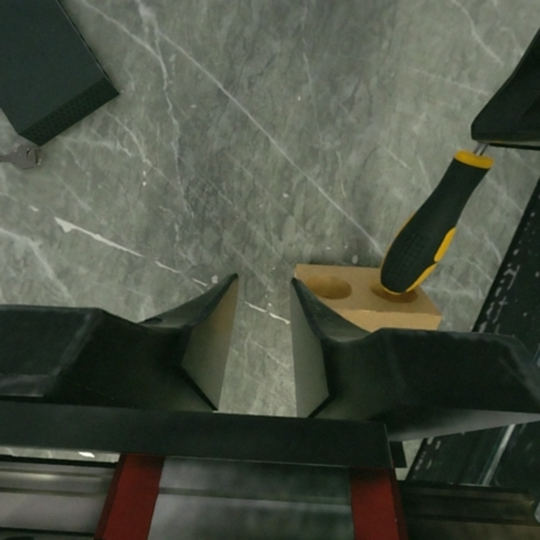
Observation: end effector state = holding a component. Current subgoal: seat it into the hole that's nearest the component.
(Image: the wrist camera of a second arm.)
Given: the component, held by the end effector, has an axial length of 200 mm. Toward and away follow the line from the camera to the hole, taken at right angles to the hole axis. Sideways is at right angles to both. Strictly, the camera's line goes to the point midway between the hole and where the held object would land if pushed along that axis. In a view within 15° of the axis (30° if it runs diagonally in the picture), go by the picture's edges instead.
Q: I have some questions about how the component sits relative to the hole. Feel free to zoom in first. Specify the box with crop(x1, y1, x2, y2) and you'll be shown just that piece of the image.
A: crop(320, 190, 530, 400)
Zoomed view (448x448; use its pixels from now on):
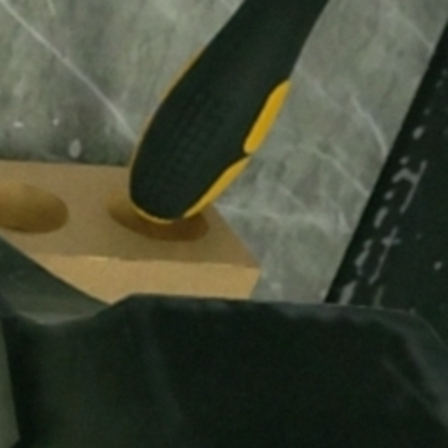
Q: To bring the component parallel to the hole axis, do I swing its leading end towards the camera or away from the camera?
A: towards
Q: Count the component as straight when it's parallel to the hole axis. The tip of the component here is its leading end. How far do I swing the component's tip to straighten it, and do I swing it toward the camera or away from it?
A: 3°, toward the camera
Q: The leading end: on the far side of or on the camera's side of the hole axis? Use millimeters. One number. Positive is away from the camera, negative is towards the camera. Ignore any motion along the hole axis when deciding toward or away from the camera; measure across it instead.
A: -2.5
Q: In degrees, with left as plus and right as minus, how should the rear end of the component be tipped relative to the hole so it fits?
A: +11°
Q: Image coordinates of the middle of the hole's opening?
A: (154, 213)
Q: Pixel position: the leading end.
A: (152, 208)
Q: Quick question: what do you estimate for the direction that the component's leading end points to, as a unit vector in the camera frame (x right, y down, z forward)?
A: [-0.17, 0.76, 0.63]
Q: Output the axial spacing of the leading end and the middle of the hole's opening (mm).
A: 3.1 mm
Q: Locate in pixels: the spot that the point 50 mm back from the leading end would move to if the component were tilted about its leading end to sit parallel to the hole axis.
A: (194, 81)
